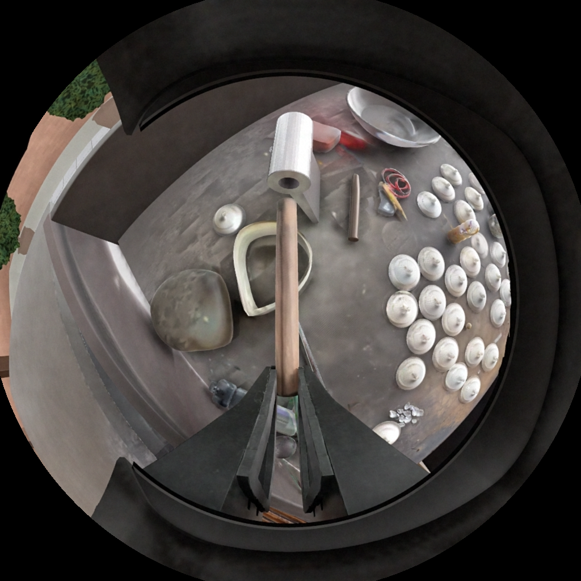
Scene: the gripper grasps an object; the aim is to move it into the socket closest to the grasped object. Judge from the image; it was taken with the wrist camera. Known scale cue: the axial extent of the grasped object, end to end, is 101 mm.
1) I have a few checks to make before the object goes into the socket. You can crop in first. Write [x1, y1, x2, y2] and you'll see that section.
[230, 170, 360, 300]
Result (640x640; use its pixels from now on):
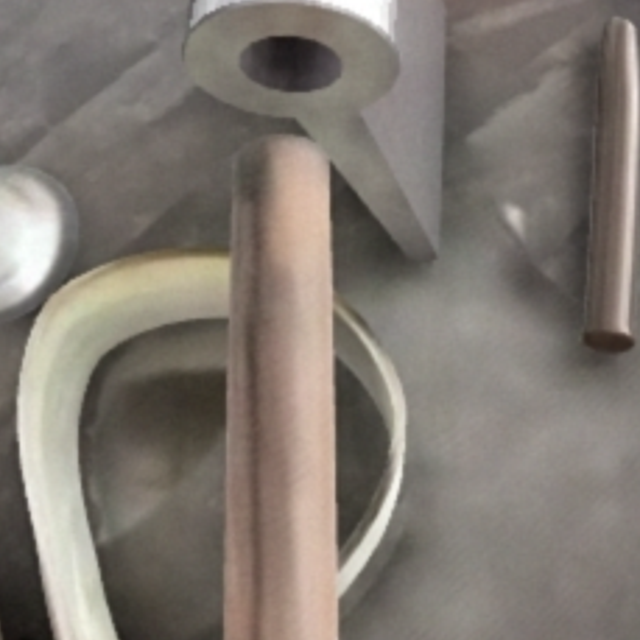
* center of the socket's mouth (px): [290, 65]
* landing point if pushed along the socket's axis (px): [287, 90]
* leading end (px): [280, 162]

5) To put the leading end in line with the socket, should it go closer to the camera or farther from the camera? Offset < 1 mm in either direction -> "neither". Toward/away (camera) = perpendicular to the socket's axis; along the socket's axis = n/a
closer

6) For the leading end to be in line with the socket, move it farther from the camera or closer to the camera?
closer

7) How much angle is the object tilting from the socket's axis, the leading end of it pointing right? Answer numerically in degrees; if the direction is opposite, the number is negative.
-4
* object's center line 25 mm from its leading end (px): [280, 353]
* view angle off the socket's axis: 56°
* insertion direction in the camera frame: [0.07, -0.99, 0.08]

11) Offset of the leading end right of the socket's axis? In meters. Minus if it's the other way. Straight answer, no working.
-0.0001
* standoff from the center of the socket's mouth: 0.0100 m

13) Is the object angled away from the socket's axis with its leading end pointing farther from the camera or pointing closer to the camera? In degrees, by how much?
8° farther

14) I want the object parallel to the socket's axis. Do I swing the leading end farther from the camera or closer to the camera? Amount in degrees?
8° closer
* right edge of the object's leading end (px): [328, 163]
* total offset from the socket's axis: 0.0057 m
